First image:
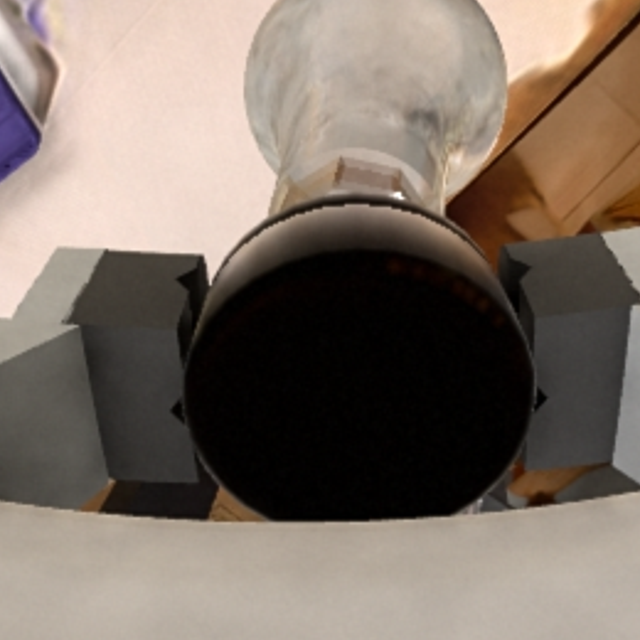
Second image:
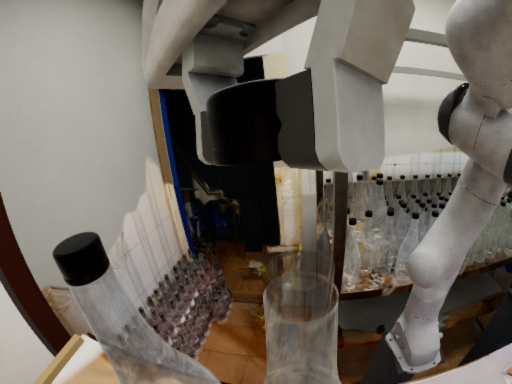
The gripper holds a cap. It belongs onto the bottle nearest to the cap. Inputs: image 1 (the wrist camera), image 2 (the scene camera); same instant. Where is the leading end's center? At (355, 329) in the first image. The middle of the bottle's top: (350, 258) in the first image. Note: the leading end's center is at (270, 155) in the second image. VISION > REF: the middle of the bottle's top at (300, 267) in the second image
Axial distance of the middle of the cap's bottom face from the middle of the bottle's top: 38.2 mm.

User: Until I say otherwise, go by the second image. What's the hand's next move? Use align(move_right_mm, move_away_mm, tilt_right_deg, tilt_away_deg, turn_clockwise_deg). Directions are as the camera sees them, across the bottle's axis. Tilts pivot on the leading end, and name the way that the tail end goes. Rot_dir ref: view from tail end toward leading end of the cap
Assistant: align(6.7, 1.9, 2, -4, 0)
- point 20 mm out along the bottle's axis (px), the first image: (340, 313)
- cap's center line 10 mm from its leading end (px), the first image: (358, 374)
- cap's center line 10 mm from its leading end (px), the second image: (264, 118)
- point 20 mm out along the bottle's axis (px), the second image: (298, 213)
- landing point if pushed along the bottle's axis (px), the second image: (280, 272)
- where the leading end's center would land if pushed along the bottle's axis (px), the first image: (370, 217)
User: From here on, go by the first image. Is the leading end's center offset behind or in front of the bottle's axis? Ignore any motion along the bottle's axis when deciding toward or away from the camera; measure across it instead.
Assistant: in front
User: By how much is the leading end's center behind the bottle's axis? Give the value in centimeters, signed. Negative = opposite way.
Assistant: -0.67
